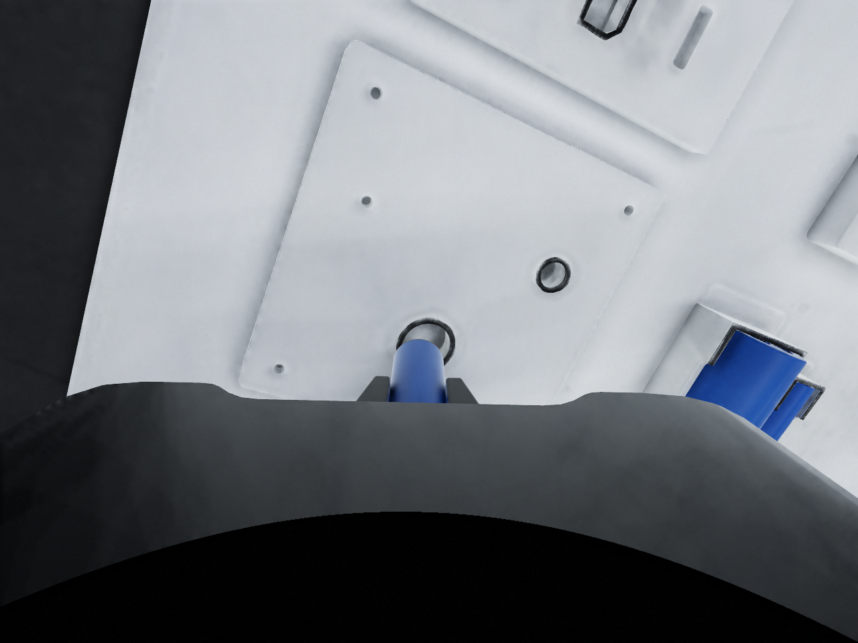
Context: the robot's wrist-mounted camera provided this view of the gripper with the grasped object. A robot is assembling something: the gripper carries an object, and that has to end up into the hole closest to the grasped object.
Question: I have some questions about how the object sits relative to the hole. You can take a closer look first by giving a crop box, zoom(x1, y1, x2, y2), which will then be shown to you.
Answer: zoom(340, 290, 490, 440)
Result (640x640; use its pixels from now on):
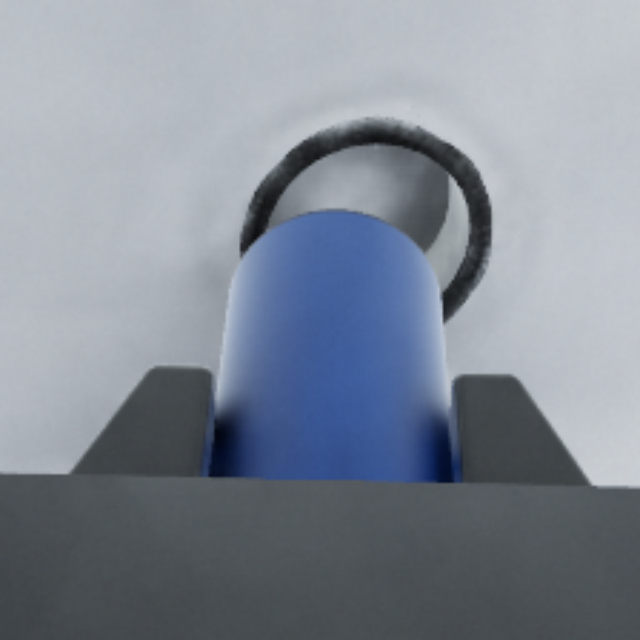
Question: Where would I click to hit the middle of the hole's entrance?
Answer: (368, 241)
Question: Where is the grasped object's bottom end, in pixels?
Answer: (334, 303)
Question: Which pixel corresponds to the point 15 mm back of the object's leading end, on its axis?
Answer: (332, 402)
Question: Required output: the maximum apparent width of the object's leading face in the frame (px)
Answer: 212
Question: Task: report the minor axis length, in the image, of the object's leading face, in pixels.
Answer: 190
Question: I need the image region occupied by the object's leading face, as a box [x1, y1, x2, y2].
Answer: [229, 206, 440, 396]
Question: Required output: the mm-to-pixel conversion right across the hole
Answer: 12.4
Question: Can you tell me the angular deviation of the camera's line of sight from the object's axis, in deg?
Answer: 26.1
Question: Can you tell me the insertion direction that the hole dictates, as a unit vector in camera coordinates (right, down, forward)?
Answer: [-0.19, -0.38, 0.90]
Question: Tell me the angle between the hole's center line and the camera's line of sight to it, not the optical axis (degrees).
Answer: 27.9
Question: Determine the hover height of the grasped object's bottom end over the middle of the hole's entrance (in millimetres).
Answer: 14.4
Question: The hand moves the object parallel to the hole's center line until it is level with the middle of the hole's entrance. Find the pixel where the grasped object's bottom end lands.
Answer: (303, 221)
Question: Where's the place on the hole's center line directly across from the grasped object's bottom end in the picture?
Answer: (405, 324)
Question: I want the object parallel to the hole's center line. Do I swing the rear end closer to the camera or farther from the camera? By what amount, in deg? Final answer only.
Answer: 5.0° farther
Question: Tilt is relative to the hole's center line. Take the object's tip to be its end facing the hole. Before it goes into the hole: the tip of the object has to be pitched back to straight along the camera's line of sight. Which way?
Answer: Toward the lens
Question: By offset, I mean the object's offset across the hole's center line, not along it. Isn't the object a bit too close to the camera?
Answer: Yes
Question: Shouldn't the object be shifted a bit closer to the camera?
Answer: No
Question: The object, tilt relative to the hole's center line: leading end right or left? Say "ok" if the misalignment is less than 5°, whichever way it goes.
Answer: right
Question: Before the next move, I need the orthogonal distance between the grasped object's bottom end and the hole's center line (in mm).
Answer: 5.8
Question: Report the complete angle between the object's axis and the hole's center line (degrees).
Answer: 10.8
